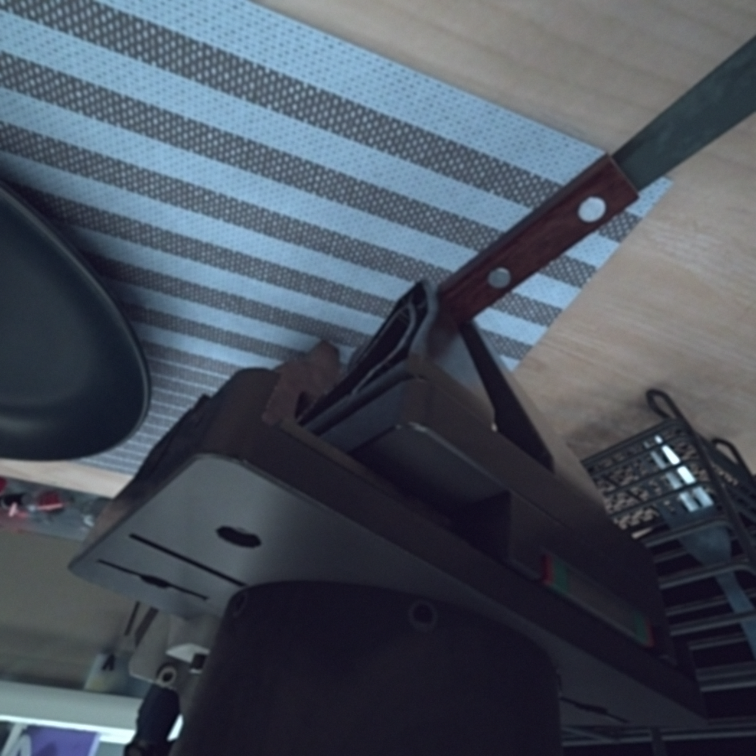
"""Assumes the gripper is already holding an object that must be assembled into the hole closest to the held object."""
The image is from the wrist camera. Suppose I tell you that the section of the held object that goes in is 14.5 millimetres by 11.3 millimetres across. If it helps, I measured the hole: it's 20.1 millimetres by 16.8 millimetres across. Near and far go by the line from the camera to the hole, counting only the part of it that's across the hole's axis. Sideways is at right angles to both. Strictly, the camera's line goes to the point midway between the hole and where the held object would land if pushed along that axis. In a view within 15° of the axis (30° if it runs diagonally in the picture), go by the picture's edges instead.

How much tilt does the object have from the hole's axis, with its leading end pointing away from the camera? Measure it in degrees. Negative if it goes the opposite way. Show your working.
If it were straight, the object would be seen about 52° from end-on
It's seen about 51° from end-on
Its back end leans 52 - 51 = 1° toward the camera, so its leading end points away from the camera
So: 1
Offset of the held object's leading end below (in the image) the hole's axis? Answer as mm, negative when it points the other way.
-2.2
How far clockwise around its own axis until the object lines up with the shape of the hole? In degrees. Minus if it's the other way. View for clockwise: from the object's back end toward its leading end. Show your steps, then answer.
Across its leading end, its midline runs from (346, 361) to (375, 383)
Matched to the hole, that would run from (346, 363) to (376, 381)
So it's rolled about 7° clockwise
So: -7
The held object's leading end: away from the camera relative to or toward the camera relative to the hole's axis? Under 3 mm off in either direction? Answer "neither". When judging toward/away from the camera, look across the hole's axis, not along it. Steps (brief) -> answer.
Leading end at (361, 372), hole at (317, 414)
Gap along the axis ≈ 33.3 mm
Pushed straight in, it lands at (311, 412)
Its miss has a component of 3.7 px toward the camera
Scale that way ≈ 1.79 px/mm
Offset = 3.7 / 1.79 = 2.1 mm
So: neither
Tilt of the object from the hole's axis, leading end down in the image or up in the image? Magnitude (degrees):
Up, 1 deg
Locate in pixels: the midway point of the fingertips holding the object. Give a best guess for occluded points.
(435, 307)
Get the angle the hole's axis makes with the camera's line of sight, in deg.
44 deg
